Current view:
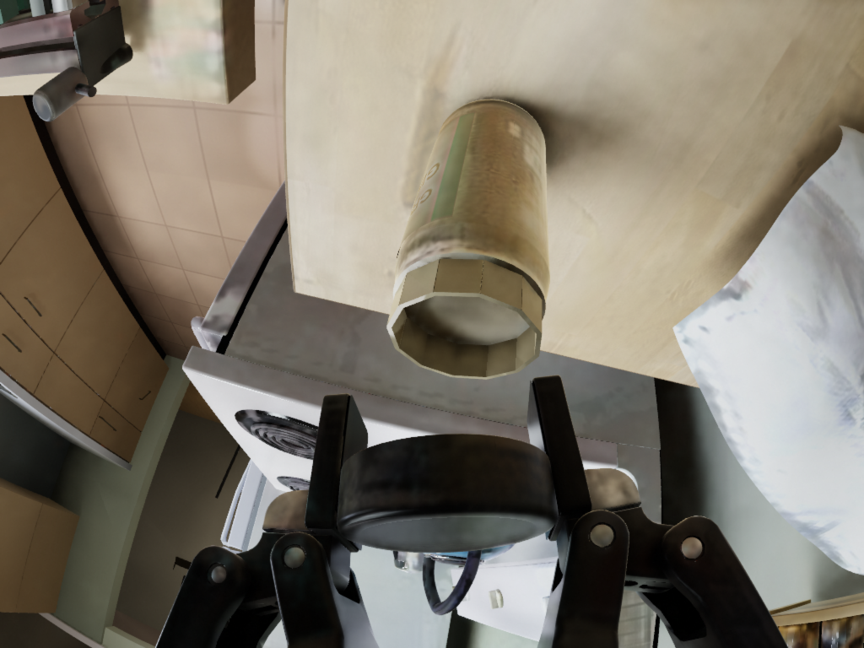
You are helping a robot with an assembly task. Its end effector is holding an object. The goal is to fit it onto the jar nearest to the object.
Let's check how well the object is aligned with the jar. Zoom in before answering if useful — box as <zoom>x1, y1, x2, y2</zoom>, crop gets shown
<zoom>250, 250, 640, 640</zoom>
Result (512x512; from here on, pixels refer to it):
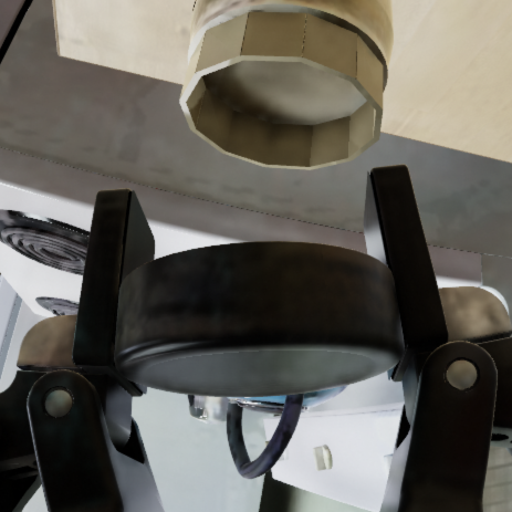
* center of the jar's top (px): [280, 120]
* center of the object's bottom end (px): [256, 294]
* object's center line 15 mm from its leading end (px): [260, 375]
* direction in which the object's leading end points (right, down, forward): [-0.03, -0.75, 0.66]
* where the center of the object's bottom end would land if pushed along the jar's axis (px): [281, 121]
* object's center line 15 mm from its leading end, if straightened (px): [244, 375]
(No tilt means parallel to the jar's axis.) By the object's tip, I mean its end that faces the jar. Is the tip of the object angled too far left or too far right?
Too far left
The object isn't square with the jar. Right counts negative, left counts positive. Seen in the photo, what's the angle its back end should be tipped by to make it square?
10°
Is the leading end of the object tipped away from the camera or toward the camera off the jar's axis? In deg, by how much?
away, 6 degrees
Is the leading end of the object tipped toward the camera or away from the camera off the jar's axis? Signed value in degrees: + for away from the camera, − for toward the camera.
+6
